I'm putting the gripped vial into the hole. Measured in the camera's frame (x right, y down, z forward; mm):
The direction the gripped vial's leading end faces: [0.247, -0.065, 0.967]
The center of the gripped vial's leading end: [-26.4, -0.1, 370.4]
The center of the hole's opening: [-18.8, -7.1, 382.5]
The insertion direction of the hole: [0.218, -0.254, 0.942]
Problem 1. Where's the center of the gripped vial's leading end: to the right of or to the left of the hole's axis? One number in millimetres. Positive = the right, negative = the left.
-4

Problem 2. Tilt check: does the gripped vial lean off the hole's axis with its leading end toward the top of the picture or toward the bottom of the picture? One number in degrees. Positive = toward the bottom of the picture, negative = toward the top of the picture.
11

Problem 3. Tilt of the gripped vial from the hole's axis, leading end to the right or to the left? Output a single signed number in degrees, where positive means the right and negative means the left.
2

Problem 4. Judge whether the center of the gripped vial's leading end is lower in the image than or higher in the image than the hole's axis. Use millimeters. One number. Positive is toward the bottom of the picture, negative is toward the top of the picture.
4
